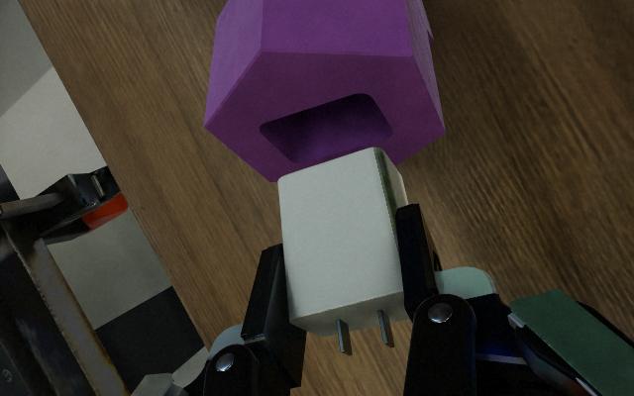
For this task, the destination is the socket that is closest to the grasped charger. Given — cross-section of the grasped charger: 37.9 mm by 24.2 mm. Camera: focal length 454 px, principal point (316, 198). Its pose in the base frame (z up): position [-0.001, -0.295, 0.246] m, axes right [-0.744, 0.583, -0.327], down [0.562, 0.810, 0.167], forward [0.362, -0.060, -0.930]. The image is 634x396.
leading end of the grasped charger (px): (339, 178)
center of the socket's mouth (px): (326, 131)
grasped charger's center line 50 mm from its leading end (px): (362, 323)
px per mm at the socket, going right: 2.8
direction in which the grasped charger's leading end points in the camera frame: [-0.10, -0.83, 0.55]
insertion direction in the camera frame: [-0.02, -0.88, 0.47]
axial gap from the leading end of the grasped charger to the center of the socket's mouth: 20.1 mm
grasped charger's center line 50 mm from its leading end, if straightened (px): (346, 329)
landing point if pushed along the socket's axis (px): (337, 130)

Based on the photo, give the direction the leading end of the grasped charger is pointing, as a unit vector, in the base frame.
[-0.19, -0.76, -0.62]

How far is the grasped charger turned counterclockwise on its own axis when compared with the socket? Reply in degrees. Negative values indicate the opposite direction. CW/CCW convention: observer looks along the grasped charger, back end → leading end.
-1

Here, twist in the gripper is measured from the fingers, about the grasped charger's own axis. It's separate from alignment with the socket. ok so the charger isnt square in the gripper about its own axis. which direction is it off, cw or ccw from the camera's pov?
ccw

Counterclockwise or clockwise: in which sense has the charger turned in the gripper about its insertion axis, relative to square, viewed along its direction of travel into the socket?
Counterclockwise

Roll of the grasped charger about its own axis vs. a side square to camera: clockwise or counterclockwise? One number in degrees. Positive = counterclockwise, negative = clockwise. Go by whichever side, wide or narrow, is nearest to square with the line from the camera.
18

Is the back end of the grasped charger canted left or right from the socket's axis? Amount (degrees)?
right, 5 deg

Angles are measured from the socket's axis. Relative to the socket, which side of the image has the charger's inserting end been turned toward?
Left

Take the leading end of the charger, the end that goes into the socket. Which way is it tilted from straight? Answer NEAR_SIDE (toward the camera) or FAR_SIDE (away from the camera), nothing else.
FAR_SIDE

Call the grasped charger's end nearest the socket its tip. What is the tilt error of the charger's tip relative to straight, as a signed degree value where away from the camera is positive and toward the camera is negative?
+5°

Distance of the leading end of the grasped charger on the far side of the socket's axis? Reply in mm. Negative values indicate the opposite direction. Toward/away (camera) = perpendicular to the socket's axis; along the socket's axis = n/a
-0.6

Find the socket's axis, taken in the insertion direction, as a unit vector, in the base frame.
[-0.31, -0.75, -0.58]

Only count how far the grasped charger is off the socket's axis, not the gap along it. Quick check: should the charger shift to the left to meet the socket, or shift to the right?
It should shift to the left.

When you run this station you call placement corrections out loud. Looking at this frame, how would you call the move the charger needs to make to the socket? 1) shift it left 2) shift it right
1

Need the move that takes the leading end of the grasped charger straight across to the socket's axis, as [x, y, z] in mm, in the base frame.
[3.4, -2.0, 0.8]
